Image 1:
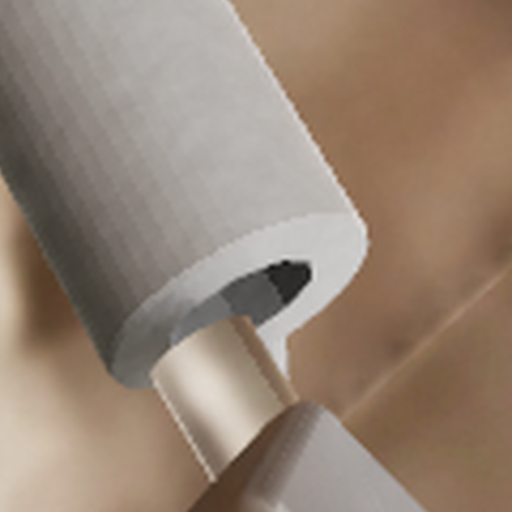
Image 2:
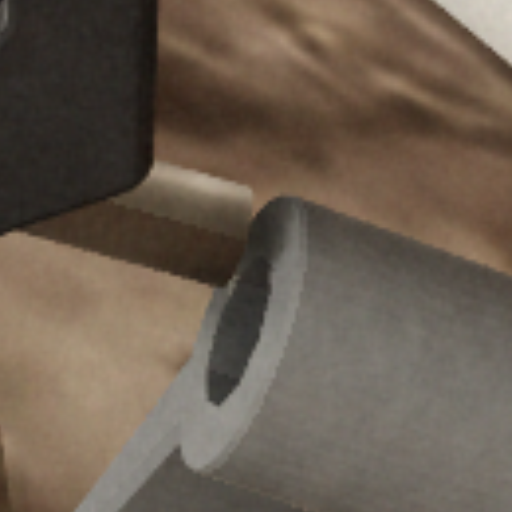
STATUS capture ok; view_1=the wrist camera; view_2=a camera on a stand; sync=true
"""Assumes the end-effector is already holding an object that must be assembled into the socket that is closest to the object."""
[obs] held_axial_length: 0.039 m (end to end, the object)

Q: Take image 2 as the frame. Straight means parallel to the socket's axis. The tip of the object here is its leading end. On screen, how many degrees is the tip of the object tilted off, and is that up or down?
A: 4°, up

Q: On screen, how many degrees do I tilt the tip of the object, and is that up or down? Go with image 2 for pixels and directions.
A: 4°, down

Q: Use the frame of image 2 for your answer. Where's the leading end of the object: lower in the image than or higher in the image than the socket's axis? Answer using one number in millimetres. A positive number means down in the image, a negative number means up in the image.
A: -6.2

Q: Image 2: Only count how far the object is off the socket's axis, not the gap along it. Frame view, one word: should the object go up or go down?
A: down

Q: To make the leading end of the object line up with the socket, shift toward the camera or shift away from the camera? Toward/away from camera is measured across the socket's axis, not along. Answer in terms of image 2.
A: away

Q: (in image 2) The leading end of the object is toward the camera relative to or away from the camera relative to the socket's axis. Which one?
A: toward
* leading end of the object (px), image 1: (199, 348)
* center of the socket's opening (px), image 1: (241, 307)
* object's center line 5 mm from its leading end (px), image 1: (236, 408)
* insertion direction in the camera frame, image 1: [-0.48, -0.78, 0.40]
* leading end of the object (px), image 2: (234, 237)
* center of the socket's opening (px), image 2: (237, 330)
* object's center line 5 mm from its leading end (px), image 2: (168, 218)
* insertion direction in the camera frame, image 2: [0.91, 0.34, 0.24]
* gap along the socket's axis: 2.8 mm
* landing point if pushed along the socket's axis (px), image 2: (270, 250)
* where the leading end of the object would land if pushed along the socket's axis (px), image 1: (181, 314)
